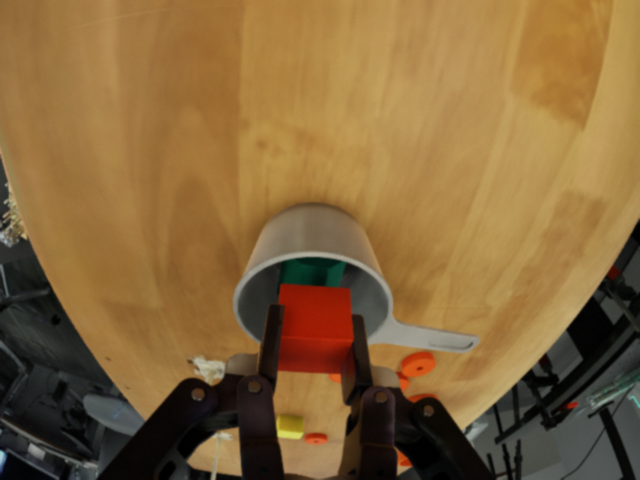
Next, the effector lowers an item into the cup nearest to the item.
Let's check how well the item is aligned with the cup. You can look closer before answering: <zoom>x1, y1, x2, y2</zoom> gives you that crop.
<zoom>170, 170, 430, 430</zoom>
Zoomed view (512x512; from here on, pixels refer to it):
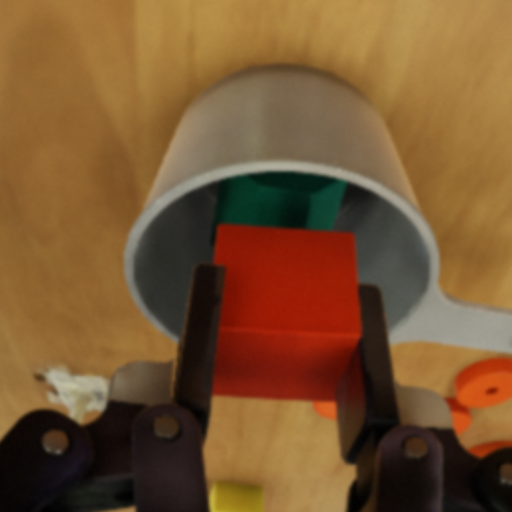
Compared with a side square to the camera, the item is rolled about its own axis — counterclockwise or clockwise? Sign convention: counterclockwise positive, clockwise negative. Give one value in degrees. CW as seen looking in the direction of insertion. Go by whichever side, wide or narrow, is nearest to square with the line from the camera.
-4.2
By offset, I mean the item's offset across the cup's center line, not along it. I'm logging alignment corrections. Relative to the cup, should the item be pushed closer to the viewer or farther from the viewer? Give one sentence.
It should be pushed farther from the viewer.
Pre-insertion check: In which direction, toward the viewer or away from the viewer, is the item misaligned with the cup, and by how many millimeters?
Toward the viewer, 10 mm
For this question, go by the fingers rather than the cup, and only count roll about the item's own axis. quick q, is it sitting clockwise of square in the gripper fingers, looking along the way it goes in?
no
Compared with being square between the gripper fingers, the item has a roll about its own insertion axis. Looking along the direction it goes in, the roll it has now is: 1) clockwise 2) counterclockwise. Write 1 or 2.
2
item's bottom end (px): (281,265)
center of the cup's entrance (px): (281,287)
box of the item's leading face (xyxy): [216, 221, 354, 302]
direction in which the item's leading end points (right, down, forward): [-0.01, -0.57, 0.82]
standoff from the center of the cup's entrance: 1 mm
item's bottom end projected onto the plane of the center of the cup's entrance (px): (281,262)
